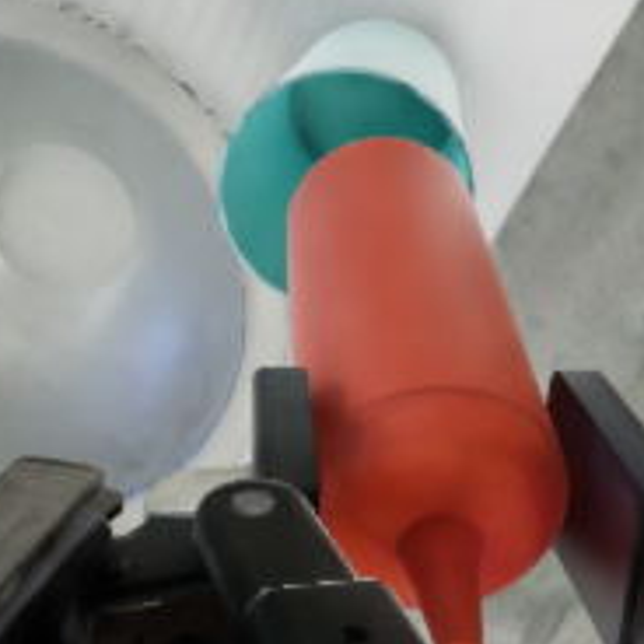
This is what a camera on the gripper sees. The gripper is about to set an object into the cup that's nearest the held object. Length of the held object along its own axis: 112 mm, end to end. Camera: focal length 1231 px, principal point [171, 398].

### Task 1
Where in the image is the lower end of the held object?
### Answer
[378, 221]
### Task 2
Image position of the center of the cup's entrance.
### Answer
[342, 196]
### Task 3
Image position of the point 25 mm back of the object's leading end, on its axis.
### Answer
[390, 285]
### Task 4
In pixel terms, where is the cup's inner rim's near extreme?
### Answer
[375, 75]
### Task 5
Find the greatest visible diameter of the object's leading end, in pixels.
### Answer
186
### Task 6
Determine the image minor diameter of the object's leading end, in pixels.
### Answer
164
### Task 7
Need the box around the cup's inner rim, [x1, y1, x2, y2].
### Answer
[221, 72, 468, 309]
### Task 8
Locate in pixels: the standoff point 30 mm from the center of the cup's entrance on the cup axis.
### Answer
[323, 254]
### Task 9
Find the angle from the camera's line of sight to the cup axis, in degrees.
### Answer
20
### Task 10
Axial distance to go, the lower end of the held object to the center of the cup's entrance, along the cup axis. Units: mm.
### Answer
5.1 mm
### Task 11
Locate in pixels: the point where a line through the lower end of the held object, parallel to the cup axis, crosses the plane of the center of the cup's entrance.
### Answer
[380, 211]
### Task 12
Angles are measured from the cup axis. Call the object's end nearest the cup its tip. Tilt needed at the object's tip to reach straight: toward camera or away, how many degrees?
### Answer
Away, 3°
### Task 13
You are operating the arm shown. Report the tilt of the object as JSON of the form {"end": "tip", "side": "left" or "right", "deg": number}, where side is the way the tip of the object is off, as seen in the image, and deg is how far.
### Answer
{"end": "tip", "side": "left", "deg": 10}
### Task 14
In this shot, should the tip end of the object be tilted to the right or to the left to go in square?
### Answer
It should be tilted to the right.
